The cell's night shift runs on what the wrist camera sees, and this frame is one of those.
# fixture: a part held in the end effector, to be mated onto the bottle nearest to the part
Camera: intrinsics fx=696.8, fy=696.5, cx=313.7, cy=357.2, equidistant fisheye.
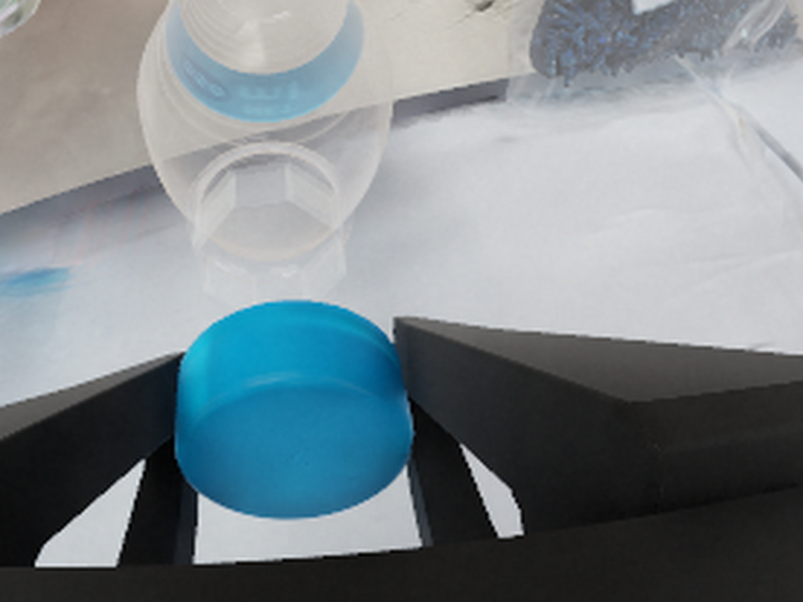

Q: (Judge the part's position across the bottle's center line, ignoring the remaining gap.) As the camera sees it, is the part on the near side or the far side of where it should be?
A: the far side

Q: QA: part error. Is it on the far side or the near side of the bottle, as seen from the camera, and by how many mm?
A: Far side, 2.8 mm

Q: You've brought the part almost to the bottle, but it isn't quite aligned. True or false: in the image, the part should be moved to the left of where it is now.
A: True
